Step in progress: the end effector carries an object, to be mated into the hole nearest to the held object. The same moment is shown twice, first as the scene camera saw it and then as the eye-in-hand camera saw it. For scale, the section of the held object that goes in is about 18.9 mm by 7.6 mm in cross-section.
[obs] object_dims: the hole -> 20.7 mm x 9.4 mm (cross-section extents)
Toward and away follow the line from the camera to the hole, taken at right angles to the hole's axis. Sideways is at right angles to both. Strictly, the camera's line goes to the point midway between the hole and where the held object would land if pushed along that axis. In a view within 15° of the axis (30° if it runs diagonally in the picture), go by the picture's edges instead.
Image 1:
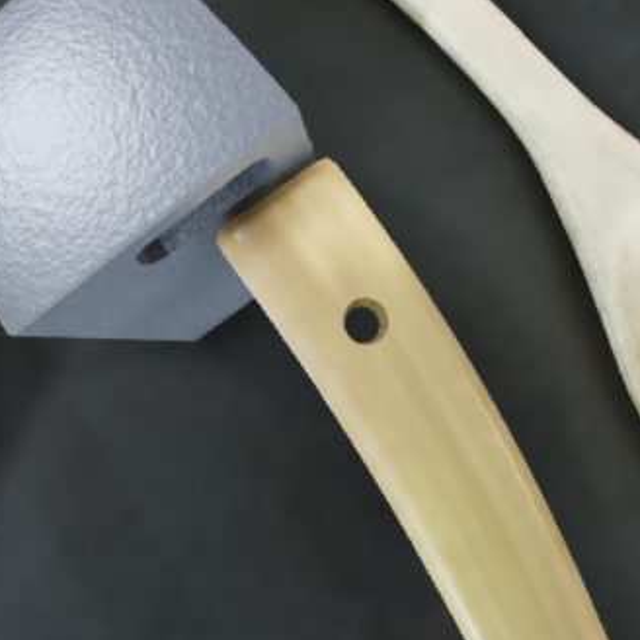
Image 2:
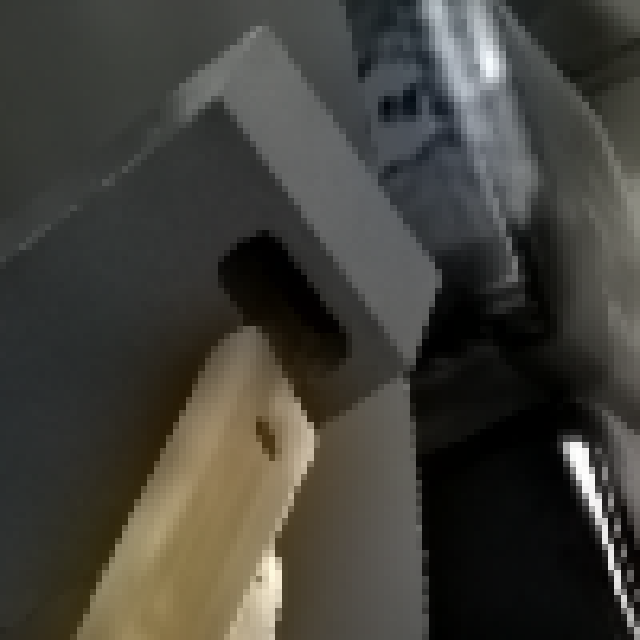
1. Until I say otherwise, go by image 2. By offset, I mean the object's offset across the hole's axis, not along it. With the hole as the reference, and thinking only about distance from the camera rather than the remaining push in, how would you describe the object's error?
Further from the camera than the target

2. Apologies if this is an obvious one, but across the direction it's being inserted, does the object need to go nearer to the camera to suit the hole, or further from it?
nearer

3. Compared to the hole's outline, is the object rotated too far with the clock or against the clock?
with
